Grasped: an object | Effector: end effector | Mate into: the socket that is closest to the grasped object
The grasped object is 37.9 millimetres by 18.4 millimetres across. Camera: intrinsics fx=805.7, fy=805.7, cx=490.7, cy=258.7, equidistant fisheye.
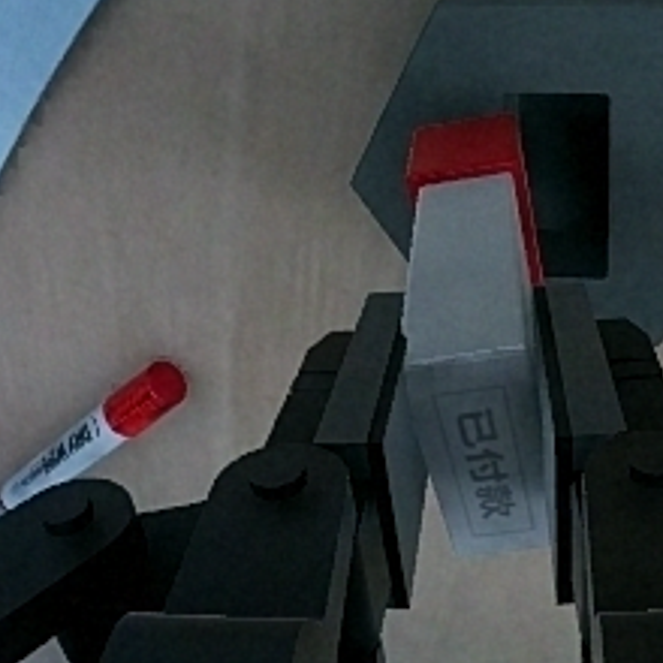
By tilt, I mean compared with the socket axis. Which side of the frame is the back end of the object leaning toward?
Right
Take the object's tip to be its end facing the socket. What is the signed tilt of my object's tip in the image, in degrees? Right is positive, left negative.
-10°
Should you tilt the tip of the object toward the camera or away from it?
toward
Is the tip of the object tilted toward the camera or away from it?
away
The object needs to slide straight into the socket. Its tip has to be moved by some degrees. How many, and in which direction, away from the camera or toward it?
3 degrees, toward the camera.
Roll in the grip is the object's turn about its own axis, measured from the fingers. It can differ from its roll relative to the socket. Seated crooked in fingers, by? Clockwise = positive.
-7°
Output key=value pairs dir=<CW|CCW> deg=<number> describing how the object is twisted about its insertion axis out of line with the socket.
dir=CCW deg=7
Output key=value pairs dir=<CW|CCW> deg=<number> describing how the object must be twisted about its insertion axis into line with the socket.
dir=CW deg=7
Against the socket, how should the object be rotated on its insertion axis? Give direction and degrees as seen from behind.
Clockwise 7°
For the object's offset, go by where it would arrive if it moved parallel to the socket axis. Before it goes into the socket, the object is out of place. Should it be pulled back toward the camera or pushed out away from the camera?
Pulled back
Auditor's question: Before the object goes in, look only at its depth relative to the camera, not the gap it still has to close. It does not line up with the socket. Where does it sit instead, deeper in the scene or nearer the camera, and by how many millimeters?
Deeper in the scene, 6 mm
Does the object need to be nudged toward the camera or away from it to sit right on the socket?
Toward it
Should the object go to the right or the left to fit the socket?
It should go to the right.
